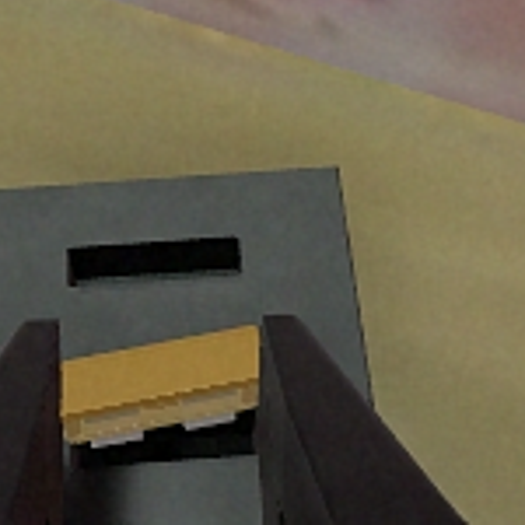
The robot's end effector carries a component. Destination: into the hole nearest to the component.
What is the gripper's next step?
Swing the component's rear end 3 degrees toward the bottom of the picture, pivoting on its bottom. Roll it 7 degrees clockwise, as seen from its rear end. Shift the component 0.7 mm toward the top of the picture. Then slide it straight in.
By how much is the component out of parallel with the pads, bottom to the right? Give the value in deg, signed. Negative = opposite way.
+2
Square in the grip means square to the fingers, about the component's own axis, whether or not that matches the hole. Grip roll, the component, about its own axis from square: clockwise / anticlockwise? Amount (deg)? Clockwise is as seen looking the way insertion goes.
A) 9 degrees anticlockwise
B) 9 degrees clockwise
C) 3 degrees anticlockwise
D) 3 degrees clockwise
A
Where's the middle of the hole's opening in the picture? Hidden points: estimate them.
(164, 438)
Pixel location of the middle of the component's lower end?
(163, 431)
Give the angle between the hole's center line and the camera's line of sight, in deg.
12
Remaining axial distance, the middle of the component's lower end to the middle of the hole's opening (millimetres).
Hard to tell from nearly end-on: probably 3 to 17 mm. A side view would help.
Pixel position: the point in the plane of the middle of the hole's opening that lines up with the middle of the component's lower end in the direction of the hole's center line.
(165, 446)
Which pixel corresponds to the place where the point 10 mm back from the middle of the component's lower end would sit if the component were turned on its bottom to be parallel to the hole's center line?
(160, 405)
